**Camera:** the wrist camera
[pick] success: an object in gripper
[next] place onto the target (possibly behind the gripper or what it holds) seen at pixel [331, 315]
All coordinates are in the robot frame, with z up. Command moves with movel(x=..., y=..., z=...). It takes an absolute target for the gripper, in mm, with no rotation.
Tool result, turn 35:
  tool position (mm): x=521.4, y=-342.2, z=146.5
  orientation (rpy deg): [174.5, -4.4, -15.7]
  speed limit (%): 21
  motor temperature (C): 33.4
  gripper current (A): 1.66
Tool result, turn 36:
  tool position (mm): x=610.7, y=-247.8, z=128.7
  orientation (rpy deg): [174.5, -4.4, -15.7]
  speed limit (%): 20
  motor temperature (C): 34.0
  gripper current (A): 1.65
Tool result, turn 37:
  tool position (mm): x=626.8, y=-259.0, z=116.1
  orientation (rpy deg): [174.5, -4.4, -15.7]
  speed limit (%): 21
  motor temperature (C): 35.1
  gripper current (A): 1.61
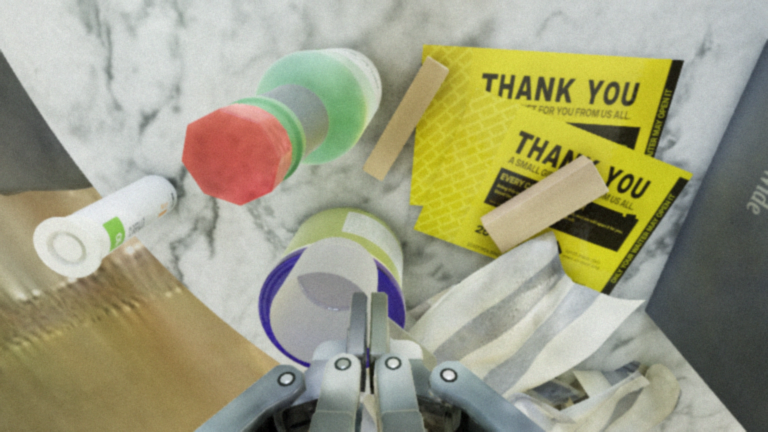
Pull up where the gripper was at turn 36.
x=610.7, y=-247.8, z=128.7

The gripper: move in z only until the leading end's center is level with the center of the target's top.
movel(x=626.8, y=-259.0, z=109.7)

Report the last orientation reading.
[174.5, -4.4, -15.7]
